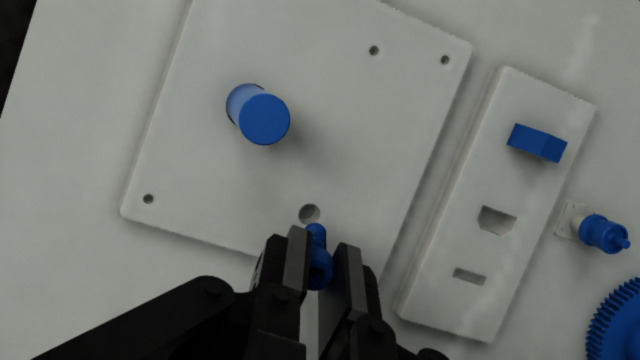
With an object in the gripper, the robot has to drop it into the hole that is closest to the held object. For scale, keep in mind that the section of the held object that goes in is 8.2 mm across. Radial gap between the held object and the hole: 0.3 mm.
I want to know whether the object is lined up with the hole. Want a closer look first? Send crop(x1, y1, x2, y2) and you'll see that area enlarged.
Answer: crop(250, 180, 360, 290)
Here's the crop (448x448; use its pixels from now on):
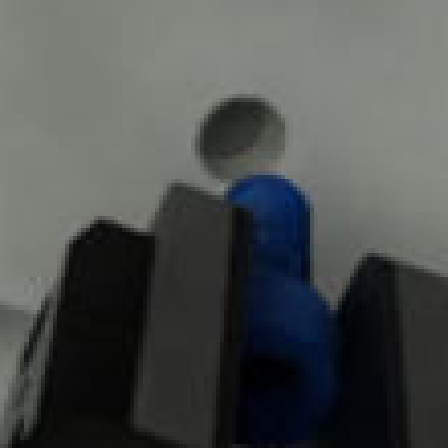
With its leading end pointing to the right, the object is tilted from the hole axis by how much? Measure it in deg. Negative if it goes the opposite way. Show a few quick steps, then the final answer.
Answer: Leading end at [266, 210]
20 mm back along its center line: [263, 333]
If it were straight, that would be at [319, 282]
The difference has a component of 52.9 px to the left
At about 11.53 px/mm, that's 52.9 / 11.53 = 4.6 mm
Its back end leans asin(4.6 / 20) = 13° that way, so its leading end points to the right
Answer: 13
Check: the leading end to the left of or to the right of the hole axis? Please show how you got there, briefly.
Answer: Leading end at [266, 210], hole at [242, 141]
Gap along the axis ≈ 16.7 mm
Pushed straight in, it lands at [228, 159]
Its miss has a component of 14.6 px to the left
Scale that way ≈ 9.91 px/mm
Offset = 14.6 / 9.91 = 1.5 mm
Answer: left
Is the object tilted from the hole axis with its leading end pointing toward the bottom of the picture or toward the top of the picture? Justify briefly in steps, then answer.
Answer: Leading end at [266, 210]
20 mm back along its center line: [263, 333]
If it were straight, that would be at [319, 282]
The difference has a component of 50.3 px toward the bottom of the picture
At about 11.17 px/mm, that's 50.3 / 11.17 = 4.5 mm
Its back end leans asin(4.5 / 20) = 13° that way, so its leading end points toward the top of the picture
Answer: up
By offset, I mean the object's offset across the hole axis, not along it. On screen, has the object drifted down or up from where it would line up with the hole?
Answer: Down
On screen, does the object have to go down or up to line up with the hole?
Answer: Up
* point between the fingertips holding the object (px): [264, 361]
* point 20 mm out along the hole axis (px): [289, 202]
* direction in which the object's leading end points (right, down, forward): [0.00, -0.44, 0.90]
